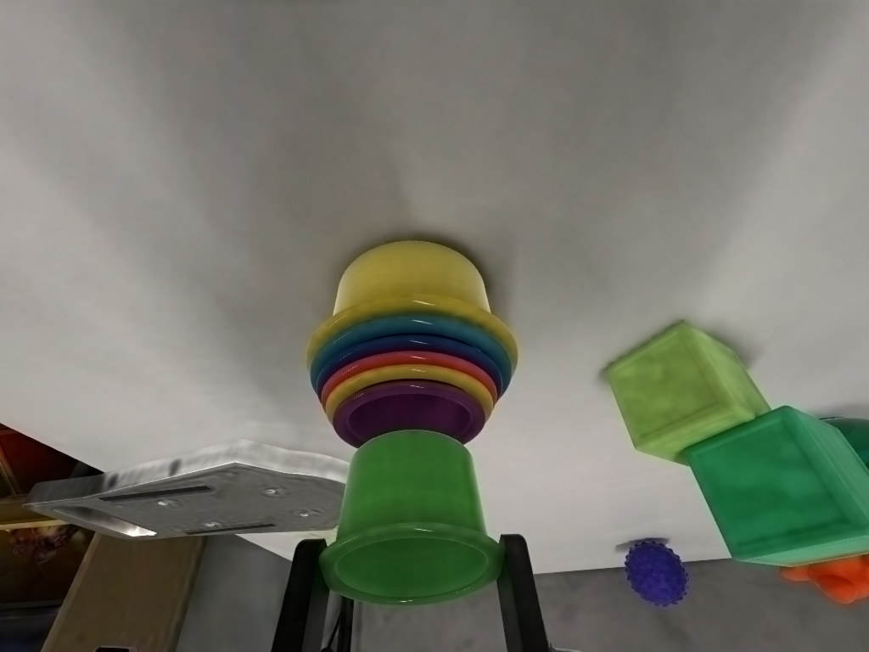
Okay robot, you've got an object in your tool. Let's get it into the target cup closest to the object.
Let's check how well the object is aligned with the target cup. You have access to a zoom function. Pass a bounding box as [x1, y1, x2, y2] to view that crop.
[260, 350, 530, 620]
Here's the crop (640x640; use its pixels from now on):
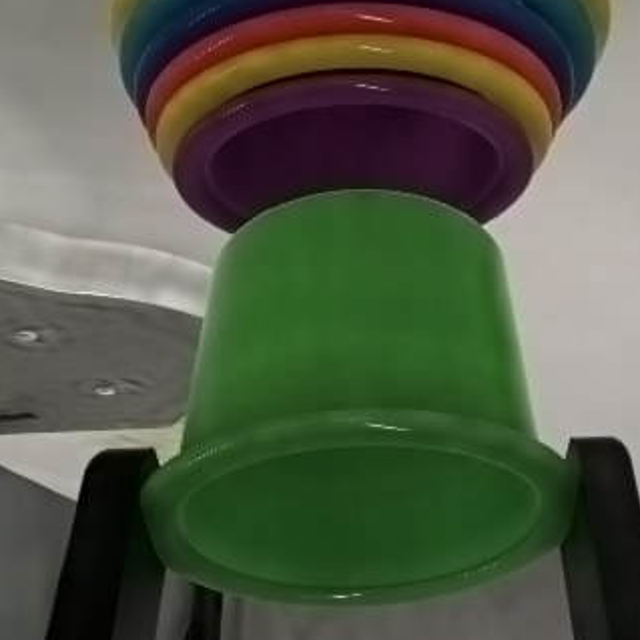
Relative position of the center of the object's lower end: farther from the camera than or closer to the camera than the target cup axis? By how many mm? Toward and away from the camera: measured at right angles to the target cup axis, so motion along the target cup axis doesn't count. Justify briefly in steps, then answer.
Leading end at [360, 268], target cup at [355, 185]
Gap along the axis ≈ 13.9 mm
Pushed straight in, it lands at [359, 185]
Its miss has a component of 0.5 px closer to the camera
Scale that way ≈ 2.82 px/mm
Offset = 0.5 / 2.82 = 0.2 mm
Answer: closer, 0.2 mm
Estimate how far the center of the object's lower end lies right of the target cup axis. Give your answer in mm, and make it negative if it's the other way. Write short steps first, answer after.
Leading end at [360, 268], target cup at [355, 185]
Gap along the axis ≈ 13.9 mm
Pushed straight in, it lands at [359, 185]
Its miss has a component of 3.5 px right
Scale that way ≈ 6.11 px/mm
Offset = 3.5 / 6.11 = 0.6 mm
Answer: 0.6
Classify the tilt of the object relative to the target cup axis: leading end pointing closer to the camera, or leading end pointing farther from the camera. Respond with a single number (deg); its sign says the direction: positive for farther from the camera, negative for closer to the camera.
11
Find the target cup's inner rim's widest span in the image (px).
304 px
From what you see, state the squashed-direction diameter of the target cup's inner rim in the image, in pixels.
139 px
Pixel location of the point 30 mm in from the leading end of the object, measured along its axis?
[361, 474]
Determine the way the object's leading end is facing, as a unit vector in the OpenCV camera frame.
[-0.05, -0.62, 0.78]
